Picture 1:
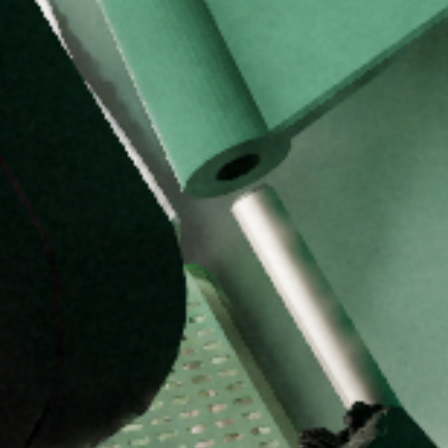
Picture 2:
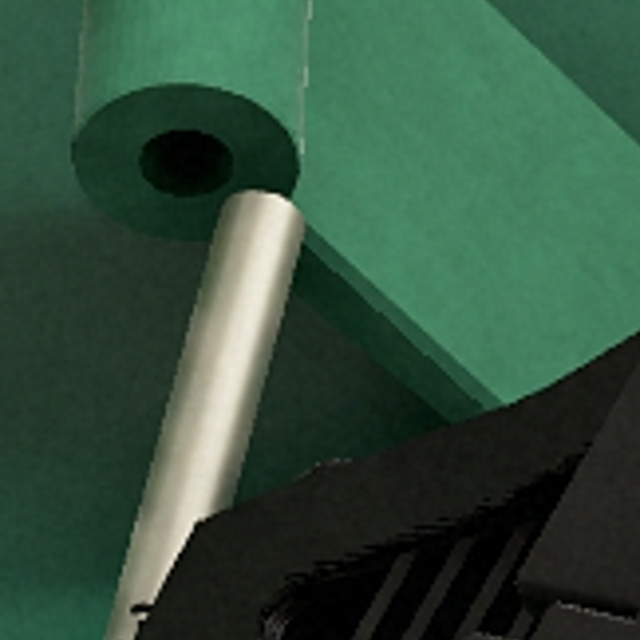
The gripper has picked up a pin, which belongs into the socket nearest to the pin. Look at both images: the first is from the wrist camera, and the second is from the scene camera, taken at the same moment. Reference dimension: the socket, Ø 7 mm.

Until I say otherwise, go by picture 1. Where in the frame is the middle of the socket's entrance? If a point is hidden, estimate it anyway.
(238, 167)
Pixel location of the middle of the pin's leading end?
(249, 194)
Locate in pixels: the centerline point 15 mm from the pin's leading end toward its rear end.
(307, 294)
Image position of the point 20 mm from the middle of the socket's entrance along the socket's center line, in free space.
(301, 296)
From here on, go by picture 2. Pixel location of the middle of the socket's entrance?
(186, 163)
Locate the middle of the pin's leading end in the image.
(264, 212)
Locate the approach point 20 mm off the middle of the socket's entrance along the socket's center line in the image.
(172, 366)
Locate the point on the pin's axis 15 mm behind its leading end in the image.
(220, 378)
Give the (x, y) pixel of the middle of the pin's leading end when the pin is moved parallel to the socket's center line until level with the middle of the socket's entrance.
(268, 149)
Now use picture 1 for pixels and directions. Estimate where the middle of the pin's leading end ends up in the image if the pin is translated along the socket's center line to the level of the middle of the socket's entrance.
(229, 153)
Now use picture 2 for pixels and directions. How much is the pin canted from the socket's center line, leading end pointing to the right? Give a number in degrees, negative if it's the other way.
9
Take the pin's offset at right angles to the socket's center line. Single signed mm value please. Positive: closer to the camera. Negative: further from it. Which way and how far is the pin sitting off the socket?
2
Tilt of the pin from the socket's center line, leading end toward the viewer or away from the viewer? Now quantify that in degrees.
7° toward
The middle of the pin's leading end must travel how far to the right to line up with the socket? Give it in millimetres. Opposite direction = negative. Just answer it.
-6
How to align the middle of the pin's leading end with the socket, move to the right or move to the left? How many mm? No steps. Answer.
6 mm left
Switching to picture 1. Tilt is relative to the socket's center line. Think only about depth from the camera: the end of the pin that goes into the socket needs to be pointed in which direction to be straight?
Away from the camera
